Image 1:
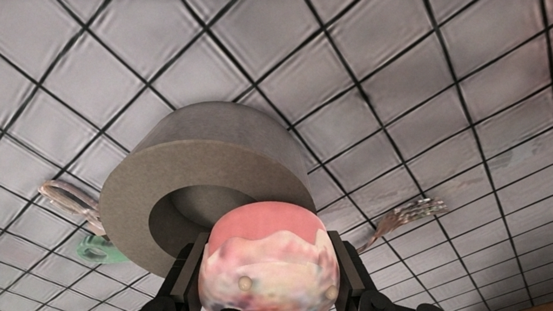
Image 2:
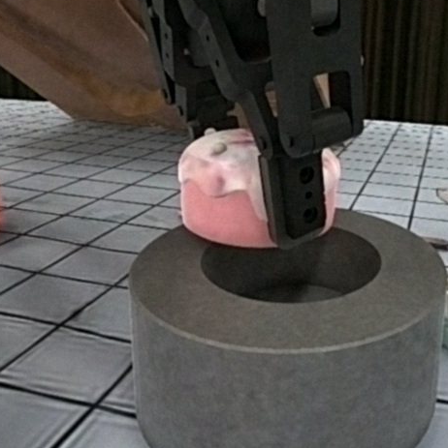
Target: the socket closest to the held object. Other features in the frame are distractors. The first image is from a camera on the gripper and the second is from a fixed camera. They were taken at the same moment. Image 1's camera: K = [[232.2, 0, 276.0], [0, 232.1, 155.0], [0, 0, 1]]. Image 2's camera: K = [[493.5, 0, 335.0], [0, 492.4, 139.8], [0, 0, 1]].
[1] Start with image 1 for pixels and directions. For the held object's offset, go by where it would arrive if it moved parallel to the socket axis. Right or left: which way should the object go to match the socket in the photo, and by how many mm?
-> Left, 31.3 mm
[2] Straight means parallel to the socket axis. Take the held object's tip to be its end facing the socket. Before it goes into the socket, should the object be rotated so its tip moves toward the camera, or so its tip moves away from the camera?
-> It should be rotated so its tip moves away from the camera.
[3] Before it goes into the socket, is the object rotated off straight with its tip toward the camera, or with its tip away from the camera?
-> It's rotated with its tip toward the camera.
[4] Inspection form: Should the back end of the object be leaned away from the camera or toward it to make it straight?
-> The back end should be leaned 3° toward the camera.
